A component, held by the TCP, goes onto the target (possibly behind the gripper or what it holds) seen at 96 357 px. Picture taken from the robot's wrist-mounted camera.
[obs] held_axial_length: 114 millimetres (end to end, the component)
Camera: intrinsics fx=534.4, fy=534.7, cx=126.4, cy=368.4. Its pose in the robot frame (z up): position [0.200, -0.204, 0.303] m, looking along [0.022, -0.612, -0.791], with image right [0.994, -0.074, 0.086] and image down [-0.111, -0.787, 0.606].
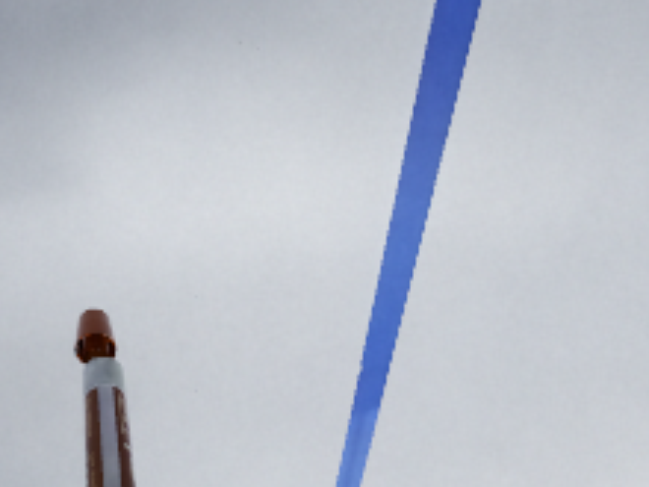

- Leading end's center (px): [103, 372]
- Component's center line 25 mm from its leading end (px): [106, 415]
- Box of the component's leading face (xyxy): [82, 356, 123, 387]
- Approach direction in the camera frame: [-0.09, -0.61, 0.79]
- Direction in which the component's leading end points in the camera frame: [-0.08, -0.66, 0.74]
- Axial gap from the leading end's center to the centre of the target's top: 3.3 mm
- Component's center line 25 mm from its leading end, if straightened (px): [106, 411]
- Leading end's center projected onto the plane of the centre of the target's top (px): [102, 367]

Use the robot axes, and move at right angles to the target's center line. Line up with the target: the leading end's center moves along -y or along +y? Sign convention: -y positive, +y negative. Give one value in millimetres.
-5.6

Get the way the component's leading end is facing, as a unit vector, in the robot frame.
[0.01, 0.07, -1.00]

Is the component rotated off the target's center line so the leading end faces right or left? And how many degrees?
0.5° right

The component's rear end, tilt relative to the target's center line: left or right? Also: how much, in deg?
0.5° left

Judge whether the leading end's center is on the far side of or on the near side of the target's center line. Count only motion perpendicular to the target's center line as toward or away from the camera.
Far side

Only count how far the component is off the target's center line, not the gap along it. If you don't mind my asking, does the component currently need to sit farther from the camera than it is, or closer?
closer

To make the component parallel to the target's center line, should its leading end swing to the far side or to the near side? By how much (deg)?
4.1° to the far side

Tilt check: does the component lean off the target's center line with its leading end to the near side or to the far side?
Near side

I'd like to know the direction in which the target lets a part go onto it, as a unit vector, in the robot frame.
[0.00, 0.00, -1.00]
